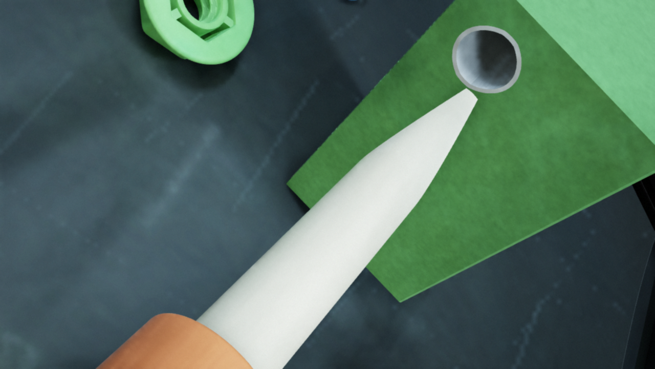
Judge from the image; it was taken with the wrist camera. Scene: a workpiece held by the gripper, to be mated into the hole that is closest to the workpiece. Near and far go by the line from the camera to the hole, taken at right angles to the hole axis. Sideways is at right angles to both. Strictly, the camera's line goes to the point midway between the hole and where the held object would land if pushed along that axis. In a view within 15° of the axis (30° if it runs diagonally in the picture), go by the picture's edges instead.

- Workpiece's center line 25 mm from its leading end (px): [398, 171]
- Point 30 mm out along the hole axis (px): [417, 131]
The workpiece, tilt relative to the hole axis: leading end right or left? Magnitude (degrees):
0°
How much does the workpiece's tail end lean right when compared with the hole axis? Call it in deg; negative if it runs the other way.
0
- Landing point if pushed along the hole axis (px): [480, 82]
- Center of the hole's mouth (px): [485, 60]
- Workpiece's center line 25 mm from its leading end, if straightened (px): [390, 178]
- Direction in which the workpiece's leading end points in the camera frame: [0.53, -0.50, 0.68]
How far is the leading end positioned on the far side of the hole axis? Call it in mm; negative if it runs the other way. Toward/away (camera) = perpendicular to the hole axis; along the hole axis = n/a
5.0
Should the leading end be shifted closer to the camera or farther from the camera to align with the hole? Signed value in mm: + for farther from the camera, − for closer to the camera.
-5.0
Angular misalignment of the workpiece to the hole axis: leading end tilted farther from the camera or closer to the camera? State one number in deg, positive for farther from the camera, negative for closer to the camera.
6
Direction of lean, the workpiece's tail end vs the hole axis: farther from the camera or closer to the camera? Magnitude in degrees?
6° closer
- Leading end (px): [453, 111]
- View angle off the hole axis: 35°
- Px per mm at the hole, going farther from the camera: 4.1
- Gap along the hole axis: 13.3 mm
